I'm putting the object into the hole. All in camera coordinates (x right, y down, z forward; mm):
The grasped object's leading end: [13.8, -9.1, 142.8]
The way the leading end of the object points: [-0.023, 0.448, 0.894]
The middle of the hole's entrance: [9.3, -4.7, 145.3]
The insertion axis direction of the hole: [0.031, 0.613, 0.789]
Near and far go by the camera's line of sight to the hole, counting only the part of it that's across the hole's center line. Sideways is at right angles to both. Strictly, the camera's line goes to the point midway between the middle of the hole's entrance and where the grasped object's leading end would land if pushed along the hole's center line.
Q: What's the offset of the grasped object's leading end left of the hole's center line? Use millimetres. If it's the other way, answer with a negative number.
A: -4.5
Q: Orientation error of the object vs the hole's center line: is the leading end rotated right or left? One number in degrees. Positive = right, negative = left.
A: -4.0
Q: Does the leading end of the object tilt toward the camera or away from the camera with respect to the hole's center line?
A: Away
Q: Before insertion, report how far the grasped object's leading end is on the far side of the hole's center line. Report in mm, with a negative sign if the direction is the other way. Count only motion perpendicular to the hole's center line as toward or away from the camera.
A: +2.3
